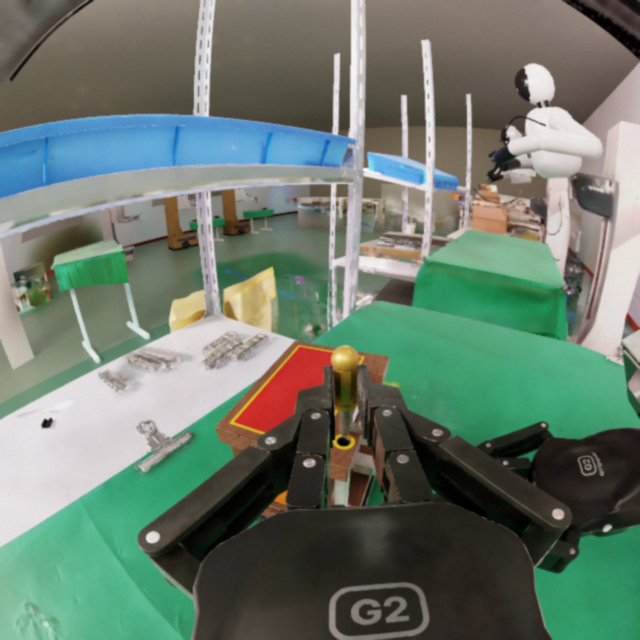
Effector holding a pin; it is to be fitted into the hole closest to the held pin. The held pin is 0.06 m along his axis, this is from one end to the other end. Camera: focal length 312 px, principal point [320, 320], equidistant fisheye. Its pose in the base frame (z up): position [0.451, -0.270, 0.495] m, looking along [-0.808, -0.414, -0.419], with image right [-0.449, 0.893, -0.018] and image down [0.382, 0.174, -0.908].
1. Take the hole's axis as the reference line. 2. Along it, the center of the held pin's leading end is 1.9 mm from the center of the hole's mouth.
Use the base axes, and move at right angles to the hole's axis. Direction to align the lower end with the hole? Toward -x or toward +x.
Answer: +x
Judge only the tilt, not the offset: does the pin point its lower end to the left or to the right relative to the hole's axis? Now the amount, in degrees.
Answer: 1.2 degrees right
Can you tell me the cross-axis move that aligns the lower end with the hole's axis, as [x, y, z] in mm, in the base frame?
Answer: [4.0, 1.3, 0.0]
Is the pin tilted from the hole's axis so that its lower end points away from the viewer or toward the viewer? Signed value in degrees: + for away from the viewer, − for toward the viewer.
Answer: -0.6
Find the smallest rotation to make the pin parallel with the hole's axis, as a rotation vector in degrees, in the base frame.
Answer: [-1, 0, 0]
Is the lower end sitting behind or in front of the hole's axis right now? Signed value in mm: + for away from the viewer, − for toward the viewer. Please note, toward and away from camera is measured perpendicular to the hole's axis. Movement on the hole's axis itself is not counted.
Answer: 4.2
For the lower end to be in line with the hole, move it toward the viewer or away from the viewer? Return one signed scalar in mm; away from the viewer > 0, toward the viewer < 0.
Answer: -4.2
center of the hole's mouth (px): [343, 441]
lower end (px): [344, 434]
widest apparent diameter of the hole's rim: 12 px
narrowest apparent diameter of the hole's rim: 9 px
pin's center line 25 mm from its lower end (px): [344, 402]
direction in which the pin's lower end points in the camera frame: [0.04, 0.91, 0.41]
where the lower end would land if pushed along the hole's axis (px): [344, 436]
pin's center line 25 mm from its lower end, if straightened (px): [345, 402]
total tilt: 1.3 degrees
